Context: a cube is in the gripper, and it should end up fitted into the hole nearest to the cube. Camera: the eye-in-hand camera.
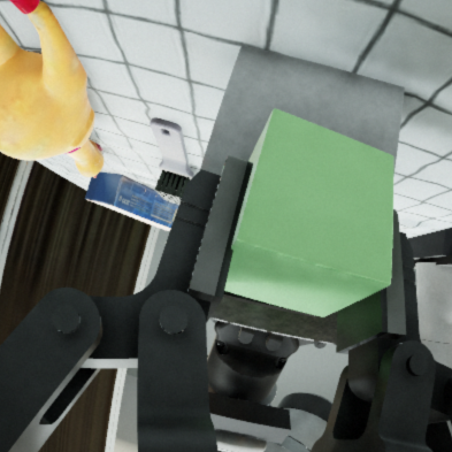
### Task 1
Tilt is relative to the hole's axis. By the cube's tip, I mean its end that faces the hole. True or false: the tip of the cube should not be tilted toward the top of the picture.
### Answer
False
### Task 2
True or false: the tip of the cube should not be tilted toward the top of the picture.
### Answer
False
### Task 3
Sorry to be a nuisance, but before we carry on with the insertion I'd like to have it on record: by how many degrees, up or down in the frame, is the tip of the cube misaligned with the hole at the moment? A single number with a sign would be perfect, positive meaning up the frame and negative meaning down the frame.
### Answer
-17°
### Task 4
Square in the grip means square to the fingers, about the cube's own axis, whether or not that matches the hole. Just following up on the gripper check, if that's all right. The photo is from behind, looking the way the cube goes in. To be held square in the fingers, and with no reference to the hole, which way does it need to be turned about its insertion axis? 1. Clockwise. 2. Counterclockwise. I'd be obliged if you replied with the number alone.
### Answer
2
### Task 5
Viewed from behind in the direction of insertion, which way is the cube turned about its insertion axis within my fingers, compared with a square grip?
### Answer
Clockwise
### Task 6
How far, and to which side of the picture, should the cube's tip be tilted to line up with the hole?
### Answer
15° to the right
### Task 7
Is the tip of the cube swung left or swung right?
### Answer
It's swung left.
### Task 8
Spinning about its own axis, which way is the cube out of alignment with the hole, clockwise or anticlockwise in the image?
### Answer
It's out clockwise.
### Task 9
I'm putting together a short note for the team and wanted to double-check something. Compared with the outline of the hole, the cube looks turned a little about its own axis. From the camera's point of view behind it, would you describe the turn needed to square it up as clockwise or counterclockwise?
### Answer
Counterclockwise
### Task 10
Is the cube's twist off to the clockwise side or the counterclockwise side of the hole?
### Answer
clockwise
